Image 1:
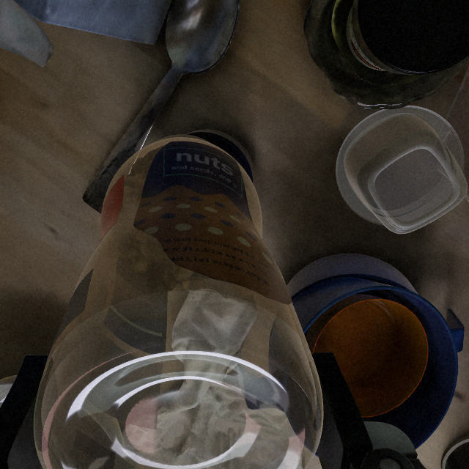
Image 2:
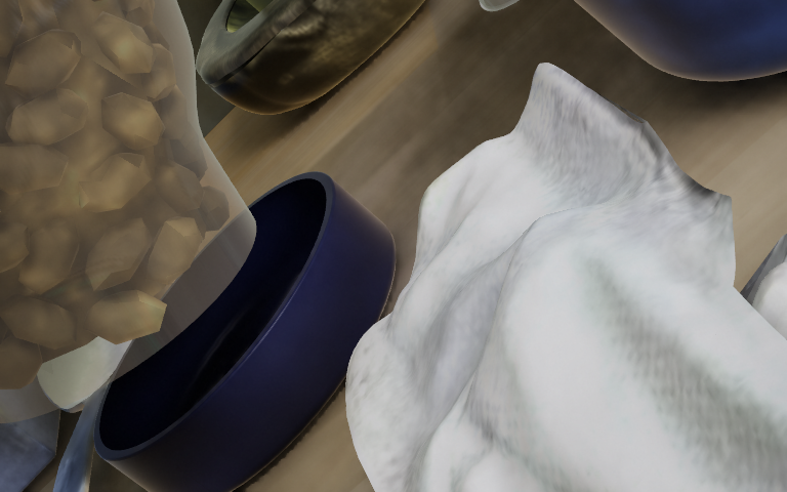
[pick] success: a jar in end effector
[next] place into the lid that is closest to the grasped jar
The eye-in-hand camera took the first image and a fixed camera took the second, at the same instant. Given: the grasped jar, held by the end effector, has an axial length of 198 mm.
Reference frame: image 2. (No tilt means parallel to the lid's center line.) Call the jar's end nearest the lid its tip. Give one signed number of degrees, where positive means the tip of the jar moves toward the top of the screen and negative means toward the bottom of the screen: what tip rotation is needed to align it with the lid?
15

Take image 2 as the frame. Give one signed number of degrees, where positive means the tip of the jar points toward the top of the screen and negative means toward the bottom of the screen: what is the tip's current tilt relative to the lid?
-15

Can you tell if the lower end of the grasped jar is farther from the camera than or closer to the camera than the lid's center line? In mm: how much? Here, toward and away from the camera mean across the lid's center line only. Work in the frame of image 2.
farther, 1.8 mm

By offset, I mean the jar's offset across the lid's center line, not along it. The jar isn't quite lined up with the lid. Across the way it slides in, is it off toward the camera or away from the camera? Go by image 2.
away

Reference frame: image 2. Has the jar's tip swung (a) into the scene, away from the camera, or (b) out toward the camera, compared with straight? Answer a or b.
a

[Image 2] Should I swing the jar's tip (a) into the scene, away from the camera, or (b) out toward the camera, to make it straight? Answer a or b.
b

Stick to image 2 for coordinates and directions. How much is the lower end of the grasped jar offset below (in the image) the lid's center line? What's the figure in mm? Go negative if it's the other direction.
+11.0

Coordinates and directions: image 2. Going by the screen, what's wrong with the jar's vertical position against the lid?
It's low

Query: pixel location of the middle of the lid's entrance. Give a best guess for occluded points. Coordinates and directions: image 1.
(204, 182)

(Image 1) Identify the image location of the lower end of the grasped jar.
(183, 181)

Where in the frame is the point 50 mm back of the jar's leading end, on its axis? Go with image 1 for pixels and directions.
(182, 212)

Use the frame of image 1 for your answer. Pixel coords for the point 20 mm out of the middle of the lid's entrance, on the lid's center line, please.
(197, 189)

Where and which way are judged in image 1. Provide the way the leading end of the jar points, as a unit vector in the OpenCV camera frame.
[-0.10, -0.44, 0.89]

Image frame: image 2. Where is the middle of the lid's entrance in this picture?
(210, 309)

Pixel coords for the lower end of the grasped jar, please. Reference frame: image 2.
(113, 310)

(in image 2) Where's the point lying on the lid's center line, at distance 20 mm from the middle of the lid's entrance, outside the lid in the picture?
(126, 243)

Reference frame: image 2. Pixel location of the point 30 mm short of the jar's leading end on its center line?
(16, 177)

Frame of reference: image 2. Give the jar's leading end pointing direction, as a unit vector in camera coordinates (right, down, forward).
[0.49, 0.78, 0.38]

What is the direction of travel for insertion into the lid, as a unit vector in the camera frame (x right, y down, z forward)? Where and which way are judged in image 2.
[0.71, 0.61, 0.35]

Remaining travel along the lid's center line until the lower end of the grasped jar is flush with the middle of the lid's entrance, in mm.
13.7 mm

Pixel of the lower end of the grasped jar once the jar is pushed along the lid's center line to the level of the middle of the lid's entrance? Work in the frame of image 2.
(171, 354)

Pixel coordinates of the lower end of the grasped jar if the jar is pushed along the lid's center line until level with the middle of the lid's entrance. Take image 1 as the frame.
(188, 176)

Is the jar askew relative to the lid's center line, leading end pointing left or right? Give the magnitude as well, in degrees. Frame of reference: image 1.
left, 14°

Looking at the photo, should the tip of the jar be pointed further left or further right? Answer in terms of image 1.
It should be pointed further right.

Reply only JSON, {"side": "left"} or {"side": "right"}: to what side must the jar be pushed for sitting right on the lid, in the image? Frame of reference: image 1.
{"side": "right"}

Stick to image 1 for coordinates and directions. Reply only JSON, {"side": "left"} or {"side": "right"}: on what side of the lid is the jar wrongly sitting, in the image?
{"side": "left"}
